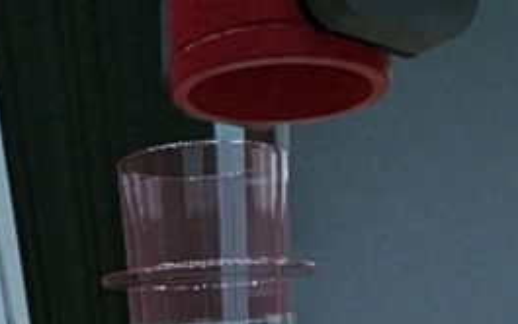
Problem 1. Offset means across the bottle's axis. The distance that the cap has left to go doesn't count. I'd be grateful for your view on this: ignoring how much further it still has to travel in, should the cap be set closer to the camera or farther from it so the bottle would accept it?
farther
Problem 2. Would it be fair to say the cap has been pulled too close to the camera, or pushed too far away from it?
pulled
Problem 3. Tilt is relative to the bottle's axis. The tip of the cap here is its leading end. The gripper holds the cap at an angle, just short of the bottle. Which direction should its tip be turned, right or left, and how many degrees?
Right, 2 degrees
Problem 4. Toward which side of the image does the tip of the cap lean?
Left
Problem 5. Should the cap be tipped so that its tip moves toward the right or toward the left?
Its tip should move toward the right.
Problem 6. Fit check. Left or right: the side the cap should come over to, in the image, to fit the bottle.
Left
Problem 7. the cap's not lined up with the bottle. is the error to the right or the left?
to the right
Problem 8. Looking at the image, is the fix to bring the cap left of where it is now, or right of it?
The fix is to bring it left.
